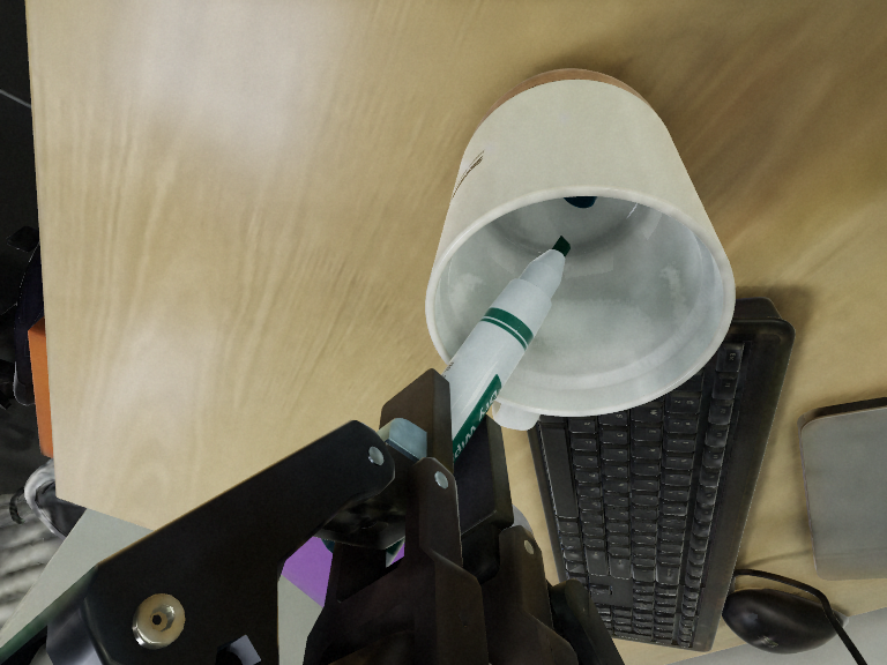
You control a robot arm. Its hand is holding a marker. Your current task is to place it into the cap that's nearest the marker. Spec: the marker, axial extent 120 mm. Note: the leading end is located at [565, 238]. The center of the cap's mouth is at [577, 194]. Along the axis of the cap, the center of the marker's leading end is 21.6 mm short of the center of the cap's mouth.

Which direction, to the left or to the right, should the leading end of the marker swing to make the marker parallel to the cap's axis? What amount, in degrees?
1° left
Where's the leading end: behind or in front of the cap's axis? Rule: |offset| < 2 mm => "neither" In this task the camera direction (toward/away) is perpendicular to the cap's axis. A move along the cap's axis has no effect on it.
In front
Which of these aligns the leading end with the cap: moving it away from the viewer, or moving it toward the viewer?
Away
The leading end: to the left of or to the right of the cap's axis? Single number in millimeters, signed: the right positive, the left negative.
5.0
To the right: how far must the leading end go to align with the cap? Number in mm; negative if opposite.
-5.0
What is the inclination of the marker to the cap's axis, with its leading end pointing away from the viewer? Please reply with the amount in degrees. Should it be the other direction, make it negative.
-2
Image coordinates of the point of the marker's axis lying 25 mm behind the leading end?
[527, 294]
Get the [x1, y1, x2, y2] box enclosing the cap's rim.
[560, 180, 594, 207]
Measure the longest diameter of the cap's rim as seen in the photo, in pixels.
36
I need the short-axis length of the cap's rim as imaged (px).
24
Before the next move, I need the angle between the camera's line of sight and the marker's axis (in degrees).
58
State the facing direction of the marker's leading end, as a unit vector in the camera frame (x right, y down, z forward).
[0.56, -0.78, 0.28]
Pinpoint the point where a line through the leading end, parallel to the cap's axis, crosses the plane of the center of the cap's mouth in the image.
[594, 193]
